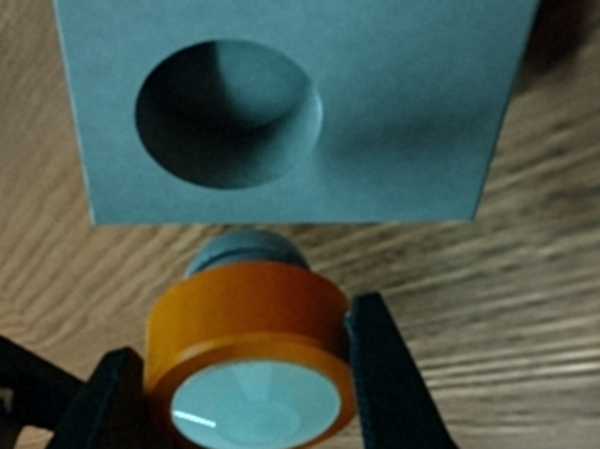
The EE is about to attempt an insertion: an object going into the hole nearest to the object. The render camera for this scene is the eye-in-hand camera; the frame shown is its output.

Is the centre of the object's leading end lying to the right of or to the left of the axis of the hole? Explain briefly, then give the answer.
Leading end at x=248, y=265, hole at x=229, y=120
Gap along the axis ≈ 26.1 mm
Pushed straight in, it lands at x=243, y=164
Its miss has a component of 13.2 px to the right
Scale that way ≈ 5.46 px/mm
Offset = 13.2 / 5.46 = 2.4 mm
=> Right

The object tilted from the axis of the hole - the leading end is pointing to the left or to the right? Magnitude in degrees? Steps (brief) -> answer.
Leading end at x=248, y=265
30 mm back along its center line: x=257, y=424
If it were straight, that would be at x=255, y=423
The difference has a component of 1.9 px to the right
At about 7.17 px/mm, that's 1.9 / 7.17 = 0.3 mm
Its rear end leans asin(0.3 / 30) = 1° that way, so its leading end points to the left
=> Left, 1°

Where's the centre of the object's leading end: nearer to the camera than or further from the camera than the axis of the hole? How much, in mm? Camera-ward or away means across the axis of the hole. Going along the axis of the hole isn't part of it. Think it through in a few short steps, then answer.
Leading end at x=248, y=265, hole at x=229, y=120
Gap along the axis ≈ 26.1 mm
Pushed straight in, it lands at x=243, y=164
Its miss has a component of 43.7 px further from the camera
Scale that way ≈ 4.29 px/mm
Offset = 43.7 / 4.29 = 10.2 mm
=> Further, 10.2 mm
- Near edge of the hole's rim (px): x=225, y=38
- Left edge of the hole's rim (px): x=134, y=123
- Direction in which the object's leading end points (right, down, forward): [-0.09, -0.72, 0.69]
